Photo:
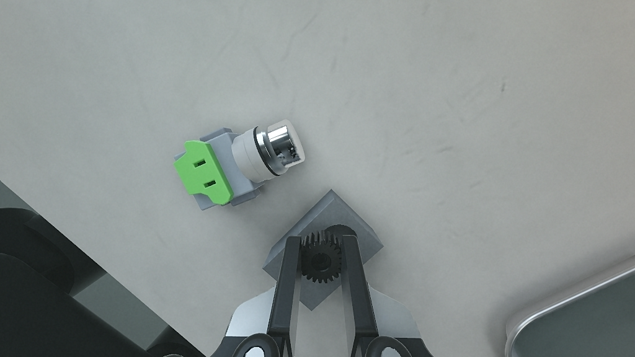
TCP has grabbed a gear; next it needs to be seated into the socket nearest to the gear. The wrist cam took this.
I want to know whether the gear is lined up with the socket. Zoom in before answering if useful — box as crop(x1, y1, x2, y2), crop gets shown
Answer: crop(240, 180, 380, 320)
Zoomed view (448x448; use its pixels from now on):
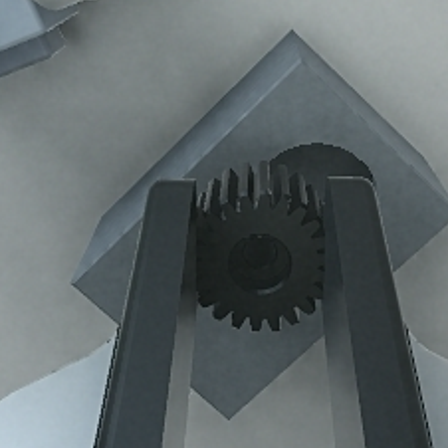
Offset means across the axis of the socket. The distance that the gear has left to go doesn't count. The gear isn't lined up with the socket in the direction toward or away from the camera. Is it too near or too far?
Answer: Too near
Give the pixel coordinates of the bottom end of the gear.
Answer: [259, 224]
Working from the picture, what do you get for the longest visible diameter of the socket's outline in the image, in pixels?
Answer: 129
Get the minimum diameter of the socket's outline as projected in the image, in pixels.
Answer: 119
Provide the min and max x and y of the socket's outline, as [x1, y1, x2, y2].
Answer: [251, 143, 379, 263]
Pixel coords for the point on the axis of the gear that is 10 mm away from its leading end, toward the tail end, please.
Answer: [259, 257]
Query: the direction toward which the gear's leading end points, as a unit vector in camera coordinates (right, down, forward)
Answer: [0.02, -0.11, 0.99]
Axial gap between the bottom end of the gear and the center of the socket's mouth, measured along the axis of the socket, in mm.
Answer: 11.9 mm
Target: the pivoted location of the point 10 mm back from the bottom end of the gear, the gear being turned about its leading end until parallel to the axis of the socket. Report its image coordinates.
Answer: [260, 260]
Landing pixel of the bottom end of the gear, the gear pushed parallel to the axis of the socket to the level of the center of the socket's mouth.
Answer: [259, 189]
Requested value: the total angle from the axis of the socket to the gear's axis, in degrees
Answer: 2.5
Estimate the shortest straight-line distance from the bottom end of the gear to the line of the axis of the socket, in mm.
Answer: 10.6
